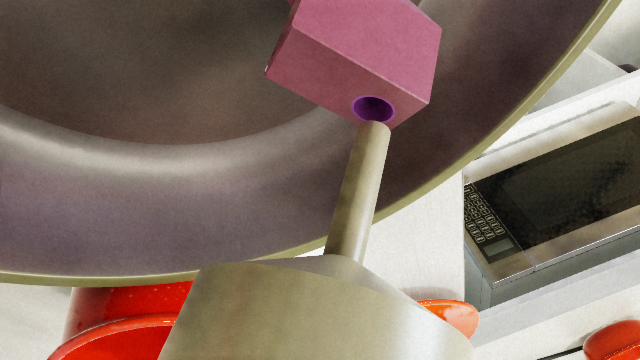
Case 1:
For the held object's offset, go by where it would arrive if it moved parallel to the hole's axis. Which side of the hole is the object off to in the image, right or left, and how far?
Right, 2 mm
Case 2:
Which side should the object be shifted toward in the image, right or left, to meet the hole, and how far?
Left, 2 mm
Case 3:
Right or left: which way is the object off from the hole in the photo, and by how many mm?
Right, 2 mm
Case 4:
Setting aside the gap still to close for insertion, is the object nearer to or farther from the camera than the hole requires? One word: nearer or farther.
farther
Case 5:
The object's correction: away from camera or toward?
Toward the camera.
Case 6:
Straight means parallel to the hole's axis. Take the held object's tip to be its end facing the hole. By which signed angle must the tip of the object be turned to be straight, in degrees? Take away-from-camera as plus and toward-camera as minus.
-6.8°
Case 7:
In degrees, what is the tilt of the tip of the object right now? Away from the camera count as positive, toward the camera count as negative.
+6.8°
